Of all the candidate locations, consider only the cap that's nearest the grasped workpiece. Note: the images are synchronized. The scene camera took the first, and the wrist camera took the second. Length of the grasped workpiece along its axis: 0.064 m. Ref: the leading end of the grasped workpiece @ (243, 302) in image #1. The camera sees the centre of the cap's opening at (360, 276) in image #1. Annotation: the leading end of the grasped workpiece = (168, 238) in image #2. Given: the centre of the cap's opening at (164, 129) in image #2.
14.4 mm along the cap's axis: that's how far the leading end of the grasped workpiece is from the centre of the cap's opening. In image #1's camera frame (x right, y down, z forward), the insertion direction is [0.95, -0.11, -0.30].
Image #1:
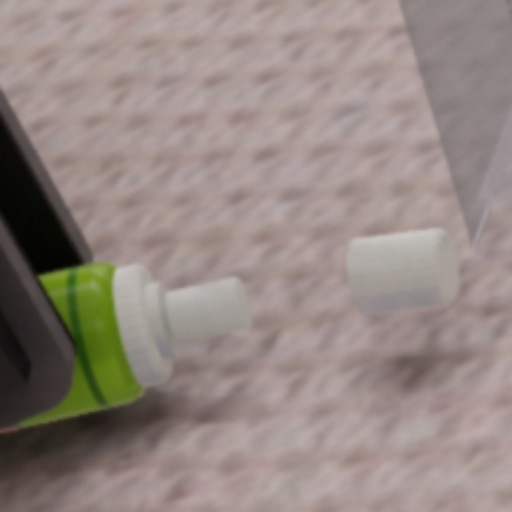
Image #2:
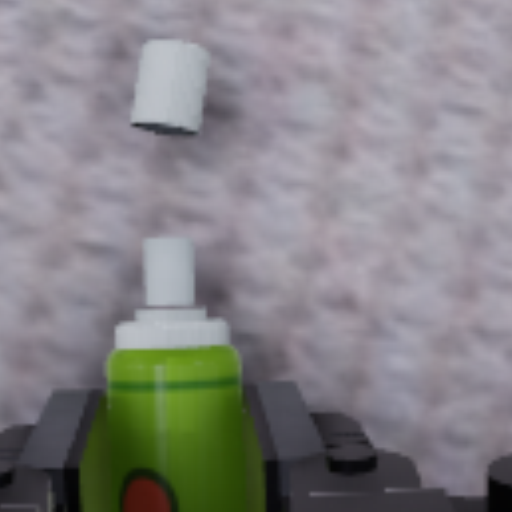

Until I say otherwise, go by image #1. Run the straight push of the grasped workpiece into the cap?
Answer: Not yet. Tilt the grasped workpiece's rear end 6° toward the top of the picture and 9° further from the camera, pivoting on its leading end. Move the grasped workpiece 1 mm toward the top of the picture and 2 mm further from the camera. Then guide it straight in.
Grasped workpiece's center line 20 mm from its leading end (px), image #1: (85, 338)
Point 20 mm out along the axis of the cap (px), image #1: (204, 296)
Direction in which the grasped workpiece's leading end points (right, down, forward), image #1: [0.96, -0.22, -0.15]
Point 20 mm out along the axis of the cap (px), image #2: (142, 277)
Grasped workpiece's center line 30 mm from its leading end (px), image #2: (177, 464)
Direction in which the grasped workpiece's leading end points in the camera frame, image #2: [-0.04, -0.98, 0.19]
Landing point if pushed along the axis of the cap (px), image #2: (183, 131)
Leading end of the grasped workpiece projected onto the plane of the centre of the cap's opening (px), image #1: (355, 288)
